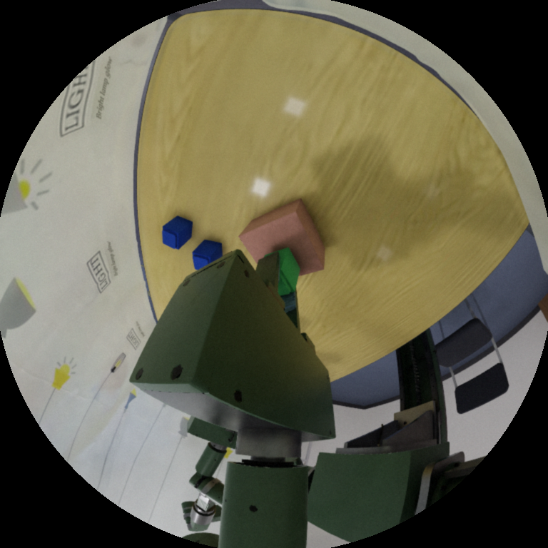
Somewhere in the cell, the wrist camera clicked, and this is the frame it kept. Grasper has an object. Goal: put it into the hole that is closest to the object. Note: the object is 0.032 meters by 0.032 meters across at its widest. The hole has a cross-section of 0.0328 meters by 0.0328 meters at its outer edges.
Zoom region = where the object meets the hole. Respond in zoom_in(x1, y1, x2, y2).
zoom_in(230, 220, 330, 320)
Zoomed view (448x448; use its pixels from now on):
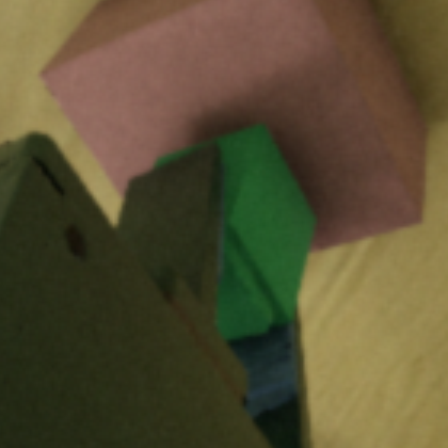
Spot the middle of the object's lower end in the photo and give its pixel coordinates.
(237, 188)
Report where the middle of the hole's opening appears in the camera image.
(236, 191)
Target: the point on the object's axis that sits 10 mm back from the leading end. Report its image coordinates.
(228, 211)
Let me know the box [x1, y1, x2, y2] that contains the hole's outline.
[154, 123, 317, 251]
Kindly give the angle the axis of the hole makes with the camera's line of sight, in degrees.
38
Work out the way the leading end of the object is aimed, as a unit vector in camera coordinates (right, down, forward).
[0.25, -0.64, 0.72]
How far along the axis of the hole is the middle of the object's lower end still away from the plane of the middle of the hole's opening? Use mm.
1 mm
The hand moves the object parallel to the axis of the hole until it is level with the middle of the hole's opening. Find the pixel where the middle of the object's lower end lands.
(237, 186)
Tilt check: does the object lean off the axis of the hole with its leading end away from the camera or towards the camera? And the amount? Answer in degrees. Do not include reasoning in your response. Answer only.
1° towards
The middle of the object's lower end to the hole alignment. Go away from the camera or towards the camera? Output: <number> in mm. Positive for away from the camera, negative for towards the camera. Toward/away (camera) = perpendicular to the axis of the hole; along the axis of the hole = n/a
2
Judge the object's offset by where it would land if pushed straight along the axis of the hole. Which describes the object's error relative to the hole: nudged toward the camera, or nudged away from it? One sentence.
It's nudged toward the camera.
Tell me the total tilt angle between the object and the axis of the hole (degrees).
1
